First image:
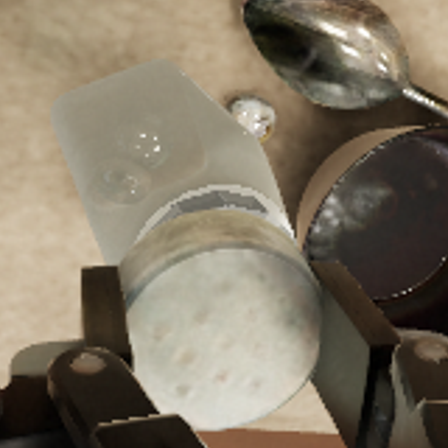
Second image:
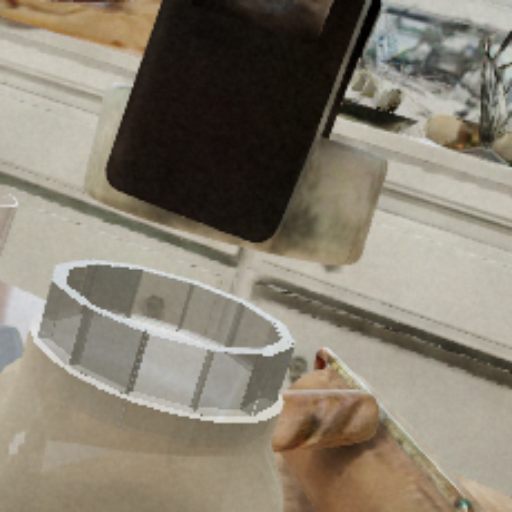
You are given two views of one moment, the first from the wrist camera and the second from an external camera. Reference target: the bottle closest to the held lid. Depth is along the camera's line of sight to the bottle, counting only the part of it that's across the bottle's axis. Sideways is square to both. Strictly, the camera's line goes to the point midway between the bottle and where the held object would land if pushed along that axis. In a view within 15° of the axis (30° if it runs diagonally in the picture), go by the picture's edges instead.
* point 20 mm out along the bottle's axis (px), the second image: [214, 165]

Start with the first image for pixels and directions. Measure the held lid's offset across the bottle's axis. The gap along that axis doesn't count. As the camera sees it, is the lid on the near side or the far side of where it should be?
the near side
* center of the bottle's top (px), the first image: [224, 284]

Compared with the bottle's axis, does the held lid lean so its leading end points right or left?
right

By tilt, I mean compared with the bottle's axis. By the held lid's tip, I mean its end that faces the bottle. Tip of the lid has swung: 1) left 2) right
2
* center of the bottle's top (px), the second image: [173, 303]
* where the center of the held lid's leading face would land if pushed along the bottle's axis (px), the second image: [195, 298]
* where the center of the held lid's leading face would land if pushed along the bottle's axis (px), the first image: [195, 277]
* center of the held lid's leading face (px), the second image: [217, 227]
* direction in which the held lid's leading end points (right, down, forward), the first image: [-0.02, -0.48, 0.88]

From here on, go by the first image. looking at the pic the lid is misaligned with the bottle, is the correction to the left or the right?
to the right

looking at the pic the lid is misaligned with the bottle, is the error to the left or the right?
to the left
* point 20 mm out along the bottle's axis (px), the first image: [251, 330]
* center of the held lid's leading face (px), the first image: [208, 301]
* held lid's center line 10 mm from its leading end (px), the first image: [217, 328]
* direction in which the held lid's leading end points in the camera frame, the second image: [-0.24, 0.95, 0.19]

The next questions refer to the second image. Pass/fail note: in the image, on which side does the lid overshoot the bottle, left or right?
Right

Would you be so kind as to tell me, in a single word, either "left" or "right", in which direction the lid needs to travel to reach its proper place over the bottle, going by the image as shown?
left
